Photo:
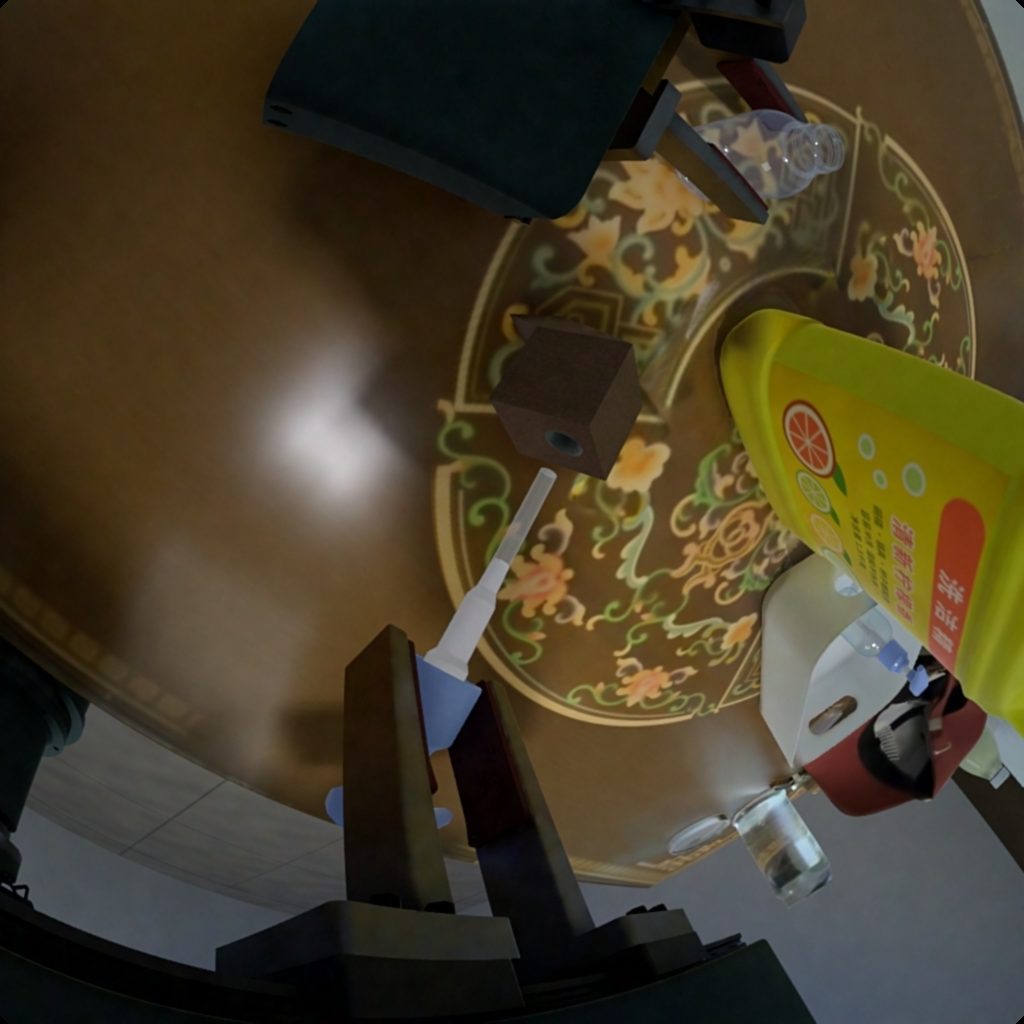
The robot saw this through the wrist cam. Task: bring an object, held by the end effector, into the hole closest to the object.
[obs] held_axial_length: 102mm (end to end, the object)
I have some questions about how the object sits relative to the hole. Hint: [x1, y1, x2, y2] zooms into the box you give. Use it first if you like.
[460, 400, 650, 590]
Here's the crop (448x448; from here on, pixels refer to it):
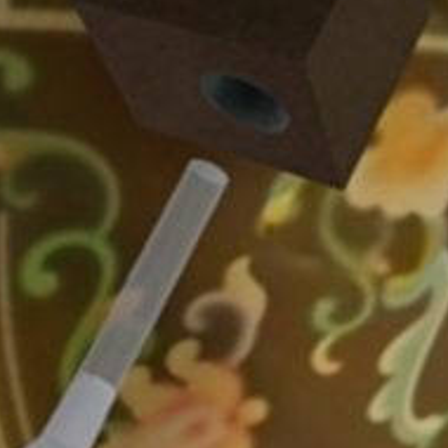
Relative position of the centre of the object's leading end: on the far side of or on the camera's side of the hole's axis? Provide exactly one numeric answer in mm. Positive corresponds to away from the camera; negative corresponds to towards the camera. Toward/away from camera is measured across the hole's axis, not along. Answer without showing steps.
-9.2
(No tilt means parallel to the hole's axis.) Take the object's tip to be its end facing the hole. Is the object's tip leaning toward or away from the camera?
It's leaning away from the camera.
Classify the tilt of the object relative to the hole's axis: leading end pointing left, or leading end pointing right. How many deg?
1° left
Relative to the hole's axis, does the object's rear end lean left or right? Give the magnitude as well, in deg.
1° right
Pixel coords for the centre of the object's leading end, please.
(208, 172)
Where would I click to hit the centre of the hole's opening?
(243, 101)
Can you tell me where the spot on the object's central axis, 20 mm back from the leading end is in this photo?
(128, 324)
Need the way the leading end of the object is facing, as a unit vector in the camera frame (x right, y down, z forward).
[0.45, -0.84, 0.31]
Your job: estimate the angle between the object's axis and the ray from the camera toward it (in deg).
66
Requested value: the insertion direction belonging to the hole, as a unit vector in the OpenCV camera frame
[0.48, -0.84, 0.27]
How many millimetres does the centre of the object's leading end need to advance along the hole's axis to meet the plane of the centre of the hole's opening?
14.1 mm
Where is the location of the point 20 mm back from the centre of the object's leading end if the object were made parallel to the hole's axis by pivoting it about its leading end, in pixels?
(123, 324)
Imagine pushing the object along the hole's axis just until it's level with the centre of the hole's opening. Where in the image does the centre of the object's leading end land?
(263, 73)
